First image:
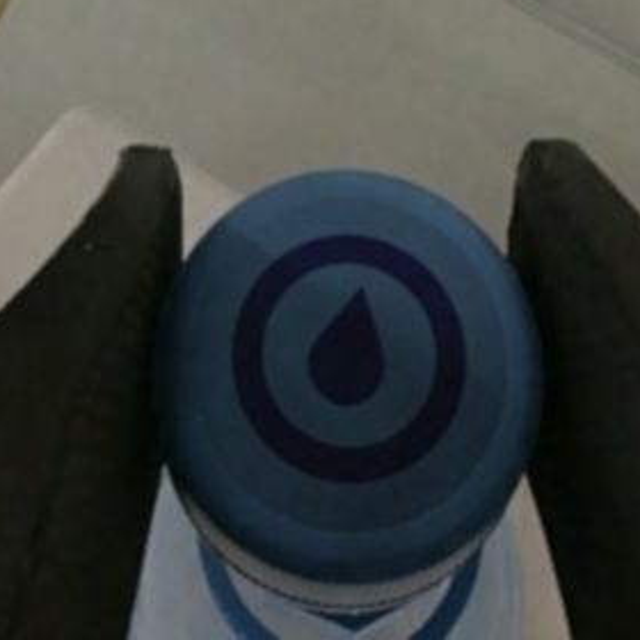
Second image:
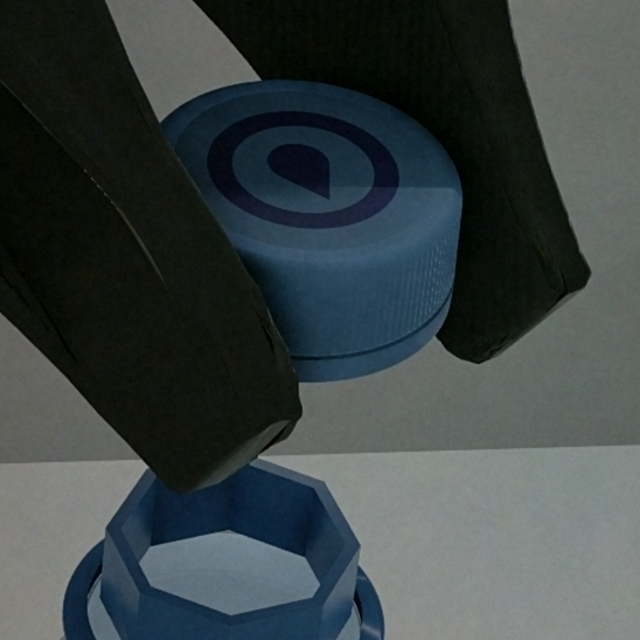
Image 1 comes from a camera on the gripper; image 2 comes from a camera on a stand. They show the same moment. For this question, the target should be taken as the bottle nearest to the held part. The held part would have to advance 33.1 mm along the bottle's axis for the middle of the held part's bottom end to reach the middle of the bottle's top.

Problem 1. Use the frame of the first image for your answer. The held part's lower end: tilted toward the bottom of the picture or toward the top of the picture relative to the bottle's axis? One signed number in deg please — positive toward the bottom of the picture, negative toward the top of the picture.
-0.8
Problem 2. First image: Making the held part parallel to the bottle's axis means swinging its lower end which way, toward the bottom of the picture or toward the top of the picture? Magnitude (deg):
0.8° down
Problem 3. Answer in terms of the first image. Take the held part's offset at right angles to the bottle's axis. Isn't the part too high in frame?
Yes
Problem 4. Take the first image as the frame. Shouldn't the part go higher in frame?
No
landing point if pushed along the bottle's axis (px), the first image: (321, 480)
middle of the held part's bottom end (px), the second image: (288, 279)
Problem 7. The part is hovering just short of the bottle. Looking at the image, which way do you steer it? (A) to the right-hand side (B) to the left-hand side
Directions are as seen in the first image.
A
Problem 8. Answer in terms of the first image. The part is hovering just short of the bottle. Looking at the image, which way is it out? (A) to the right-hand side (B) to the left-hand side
B
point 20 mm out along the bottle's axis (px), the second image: (249, 387)
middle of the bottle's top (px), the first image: (347, 489)
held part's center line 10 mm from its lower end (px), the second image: (299, 196)
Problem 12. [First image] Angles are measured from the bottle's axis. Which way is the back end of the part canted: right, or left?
It's canted left.
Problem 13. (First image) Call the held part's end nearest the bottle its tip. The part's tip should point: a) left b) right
a
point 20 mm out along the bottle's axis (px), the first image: (362, 443)
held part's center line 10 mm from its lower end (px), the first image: (347, 363)
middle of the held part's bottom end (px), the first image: (342, 395)
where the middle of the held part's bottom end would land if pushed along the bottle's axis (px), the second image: (259, 529)
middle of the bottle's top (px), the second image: (233, 535)
